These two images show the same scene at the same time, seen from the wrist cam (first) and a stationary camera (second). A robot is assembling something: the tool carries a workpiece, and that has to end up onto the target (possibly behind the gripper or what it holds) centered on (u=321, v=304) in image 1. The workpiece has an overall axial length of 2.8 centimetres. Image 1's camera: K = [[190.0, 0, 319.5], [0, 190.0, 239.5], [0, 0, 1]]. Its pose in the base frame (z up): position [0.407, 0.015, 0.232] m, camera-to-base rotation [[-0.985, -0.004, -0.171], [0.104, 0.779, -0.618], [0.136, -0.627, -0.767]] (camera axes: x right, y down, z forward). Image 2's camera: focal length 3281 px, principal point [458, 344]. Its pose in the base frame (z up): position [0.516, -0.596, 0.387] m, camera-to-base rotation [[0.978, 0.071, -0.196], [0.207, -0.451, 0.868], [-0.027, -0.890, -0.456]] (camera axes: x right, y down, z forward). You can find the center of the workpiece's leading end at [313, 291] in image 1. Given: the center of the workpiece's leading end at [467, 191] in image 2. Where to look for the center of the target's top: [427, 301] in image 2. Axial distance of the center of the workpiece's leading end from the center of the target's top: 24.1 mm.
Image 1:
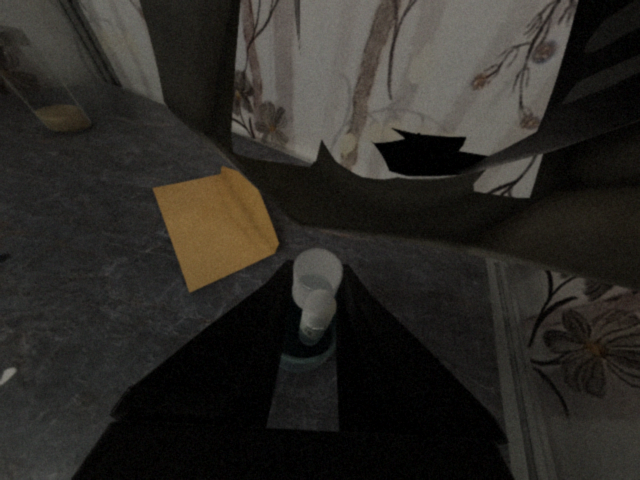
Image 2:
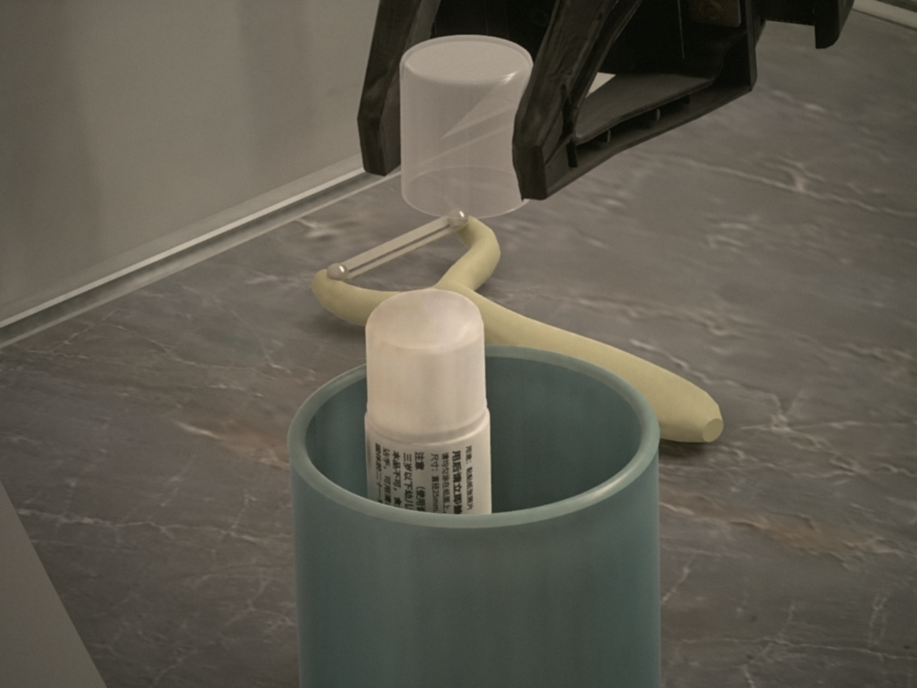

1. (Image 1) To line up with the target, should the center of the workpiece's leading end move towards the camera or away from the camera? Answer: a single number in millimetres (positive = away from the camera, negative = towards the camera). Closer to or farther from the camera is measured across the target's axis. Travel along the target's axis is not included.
4
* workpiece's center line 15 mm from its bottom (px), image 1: [316, 279]
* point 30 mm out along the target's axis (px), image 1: [328, 285]
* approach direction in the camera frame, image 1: [-0.14, 0.63, 0.77]
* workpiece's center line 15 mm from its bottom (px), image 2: [466, 120]
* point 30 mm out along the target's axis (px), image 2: [422, 162]
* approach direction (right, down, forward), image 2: [0.03, 0.89, 0.46]
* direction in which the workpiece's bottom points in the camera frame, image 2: [0.01, 0.89, 0.45]
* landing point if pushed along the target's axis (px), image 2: [470, 303]
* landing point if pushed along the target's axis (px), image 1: [309, 305]
